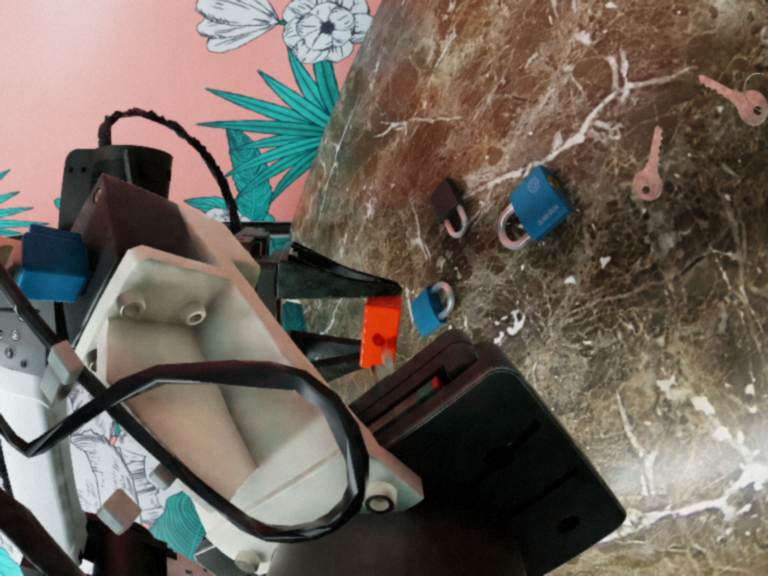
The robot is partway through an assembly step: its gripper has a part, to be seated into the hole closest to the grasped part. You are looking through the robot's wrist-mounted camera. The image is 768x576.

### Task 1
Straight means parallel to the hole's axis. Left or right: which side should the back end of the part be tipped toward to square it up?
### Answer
Left
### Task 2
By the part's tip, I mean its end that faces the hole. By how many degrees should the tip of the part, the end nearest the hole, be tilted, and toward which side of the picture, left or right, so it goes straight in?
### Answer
5° to the right
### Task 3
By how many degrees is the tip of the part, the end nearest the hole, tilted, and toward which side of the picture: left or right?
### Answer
5° to the left
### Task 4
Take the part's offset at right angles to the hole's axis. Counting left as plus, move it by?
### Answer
4 mm
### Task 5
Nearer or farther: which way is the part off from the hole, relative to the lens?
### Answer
Farther
